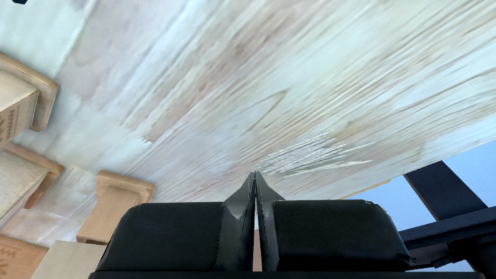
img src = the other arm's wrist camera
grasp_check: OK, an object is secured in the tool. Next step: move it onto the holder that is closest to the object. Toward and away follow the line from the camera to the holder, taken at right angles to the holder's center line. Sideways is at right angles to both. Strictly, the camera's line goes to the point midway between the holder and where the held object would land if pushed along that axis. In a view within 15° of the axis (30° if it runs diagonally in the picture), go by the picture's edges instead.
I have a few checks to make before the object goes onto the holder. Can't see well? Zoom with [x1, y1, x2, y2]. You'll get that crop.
[60, 179, 160, 279]
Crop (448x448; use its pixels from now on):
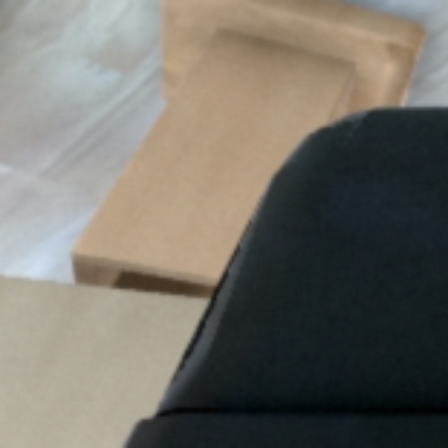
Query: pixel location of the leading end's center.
[116, 328]
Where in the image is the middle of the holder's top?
[160, 297]
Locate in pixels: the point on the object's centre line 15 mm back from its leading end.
[73, 414]
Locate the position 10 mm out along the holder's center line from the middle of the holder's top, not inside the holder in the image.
[130, 352]
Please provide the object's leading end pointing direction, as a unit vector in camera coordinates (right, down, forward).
[-0.06, -0.66, 0.75]
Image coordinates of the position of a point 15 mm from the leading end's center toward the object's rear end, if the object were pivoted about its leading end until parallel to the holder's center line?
[67, 414]
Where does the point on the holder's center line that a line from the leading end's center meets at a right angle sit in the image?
[147, 321]
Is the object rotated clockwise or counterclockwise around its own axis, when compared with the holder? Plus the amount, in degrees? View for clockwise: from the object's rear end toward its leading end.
clockwise, 1 degree
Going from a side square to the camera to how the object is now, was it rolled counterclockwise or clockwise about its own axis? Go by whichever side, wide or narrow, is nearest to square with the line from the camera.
counterclockwise
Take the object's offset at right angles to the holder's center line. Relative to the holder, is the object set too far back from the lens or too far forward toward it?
Too far back from the lens, 7.6 mm.
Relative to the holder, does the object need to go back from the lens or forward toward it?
Forward toward the lens, 7.6 mm.
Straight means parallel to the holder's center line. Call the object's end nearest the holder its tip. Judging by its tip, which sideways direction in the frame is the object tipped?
Left
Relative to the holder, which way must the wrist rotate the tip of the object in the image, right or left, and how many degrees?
Right, 4 degrees
